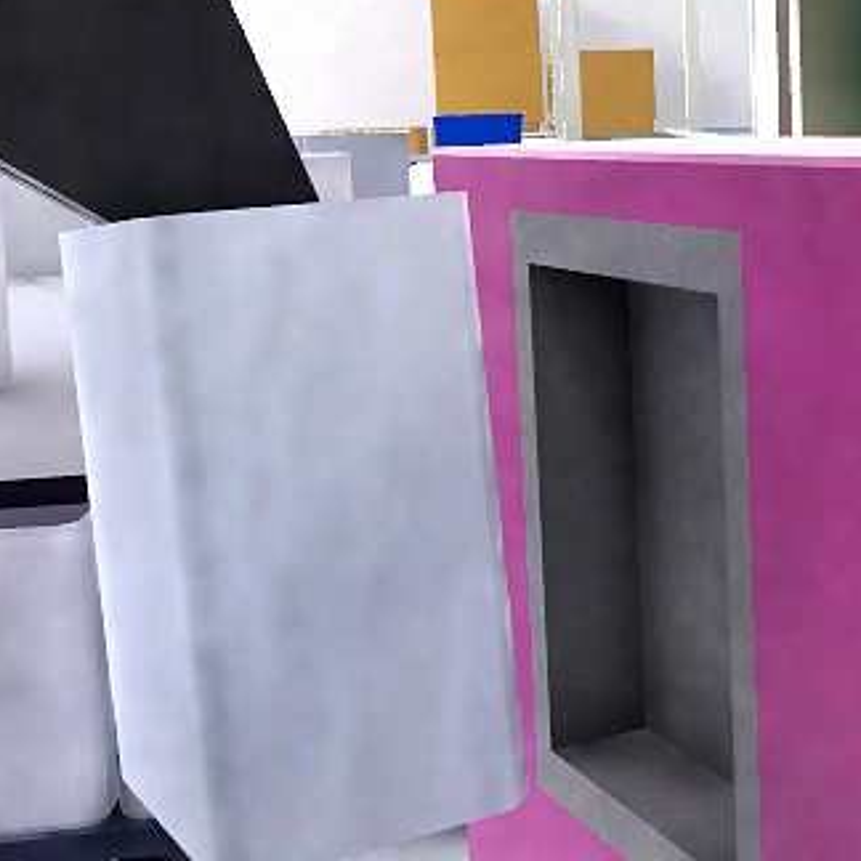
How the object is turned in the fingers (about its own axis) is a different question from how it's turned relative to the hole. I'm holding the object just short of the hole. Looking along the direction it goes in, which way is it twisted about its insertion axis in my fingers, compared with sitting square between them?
Counterclockwise

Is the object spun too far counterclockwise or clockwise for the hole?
Counterclockwise

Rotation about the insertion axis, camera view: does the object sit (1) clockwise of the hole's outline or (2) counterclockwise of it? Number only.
2

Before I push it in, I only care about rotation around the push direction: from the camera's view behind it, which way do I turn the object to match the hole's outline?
Clockwise

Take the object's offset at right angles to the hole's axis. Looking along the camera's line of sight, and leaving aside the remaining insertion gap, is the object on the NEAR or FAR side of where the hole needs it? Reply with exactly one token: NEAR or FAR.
FAR

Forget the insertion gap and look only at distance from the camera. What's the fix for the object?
Move it toward the camera.

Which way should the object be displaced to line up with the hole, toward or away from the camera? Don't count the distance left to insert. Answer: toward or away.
toward

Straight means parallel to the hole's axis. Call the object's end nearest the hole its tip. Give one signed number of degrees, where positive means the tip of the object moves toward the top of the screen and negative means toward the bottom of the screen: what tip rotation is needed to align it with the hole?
-2

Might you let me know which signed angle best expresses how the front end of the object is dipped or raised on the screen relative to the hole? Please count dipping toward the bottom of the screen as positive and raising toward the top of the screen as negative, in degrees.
-2°

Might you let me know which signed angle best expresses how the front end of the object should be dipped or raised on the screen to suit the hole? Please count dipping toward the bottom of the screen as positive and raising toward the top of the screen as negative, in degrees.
+2°

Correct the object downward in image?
Yes

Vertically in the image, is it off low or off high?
High
